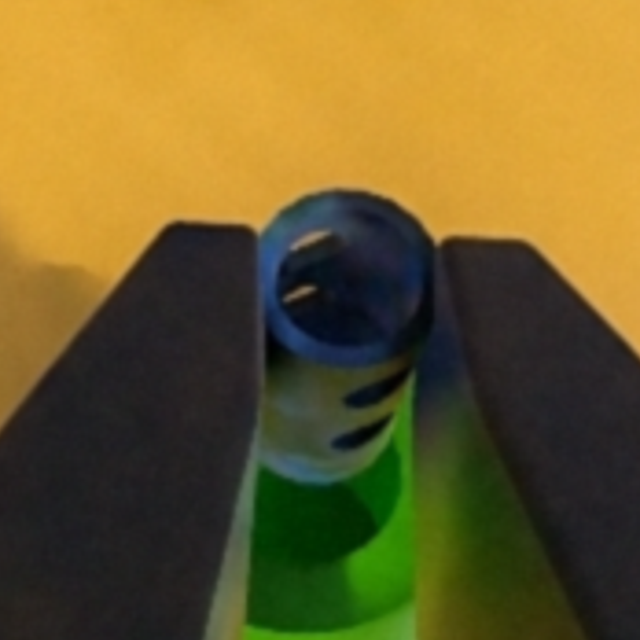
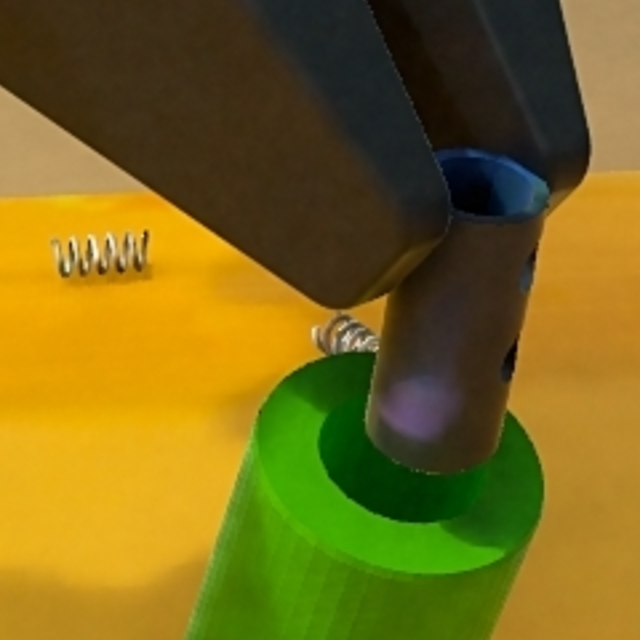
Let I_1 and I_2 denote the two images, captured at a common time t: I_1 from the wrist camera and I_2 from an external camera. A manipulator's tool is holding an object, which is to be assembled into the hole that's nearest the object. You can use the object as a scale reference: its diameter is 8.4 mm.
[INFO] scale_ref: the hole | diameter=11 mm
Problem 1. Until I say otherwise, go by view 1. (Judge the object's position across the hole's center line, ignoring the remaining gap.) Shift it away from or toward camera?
Toward

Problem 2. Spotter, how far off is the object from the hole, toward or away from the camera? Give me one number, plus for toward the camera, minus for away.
-1.8 mm

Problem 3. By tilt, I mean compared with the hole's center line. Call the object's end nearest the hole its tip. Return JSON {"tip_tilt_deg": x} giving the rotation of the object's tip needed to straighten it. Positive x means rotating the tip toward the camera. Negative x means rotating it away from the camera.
{"tip_tilt_deg": 9.0}

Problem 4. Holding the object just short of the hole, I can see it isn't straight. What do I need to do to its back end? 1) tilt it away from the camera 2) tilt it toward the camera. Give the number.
1

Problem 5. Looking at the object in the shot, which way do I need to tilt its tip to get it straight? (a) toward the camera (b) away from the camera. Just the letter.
a

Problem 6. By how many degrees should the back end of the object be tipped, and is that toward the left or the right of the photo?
1.9°, toward the left.

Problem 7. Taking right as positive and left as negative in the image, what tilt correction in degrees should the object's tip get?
1.9°
